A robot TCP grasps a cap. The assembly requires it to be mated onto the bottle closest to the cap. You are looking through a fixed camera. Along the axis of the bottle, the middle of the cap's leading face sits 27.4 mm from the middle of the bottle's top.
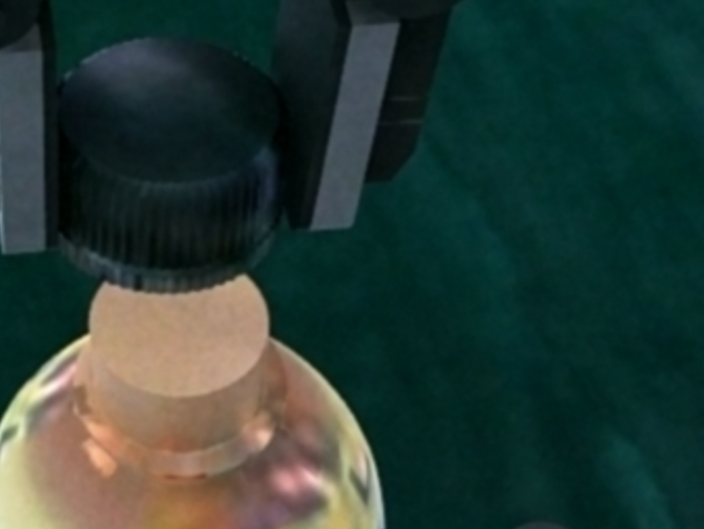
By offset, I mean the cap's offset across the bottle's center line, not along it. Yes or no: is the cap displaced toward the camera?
Yes

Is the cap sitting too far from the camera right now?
No
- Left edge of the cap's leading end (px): (43, 206)

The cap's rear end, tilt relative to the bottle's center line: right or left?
Right

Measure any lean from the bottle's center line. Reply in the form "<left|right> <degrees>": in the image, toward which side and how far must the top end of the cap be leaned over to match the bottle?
left 3
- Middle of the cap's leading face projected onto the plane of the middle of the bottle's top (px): (164, 329)

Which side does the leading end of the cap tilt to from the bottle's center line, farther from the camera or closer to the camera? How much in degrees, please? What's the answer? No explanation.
8° closer
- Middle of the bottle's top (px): (178, 321)
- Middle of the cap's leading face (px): (162, 208)
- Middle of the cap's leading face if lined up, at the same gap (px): (177, 199)
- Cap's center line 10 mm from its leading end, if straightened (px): (161, 158)
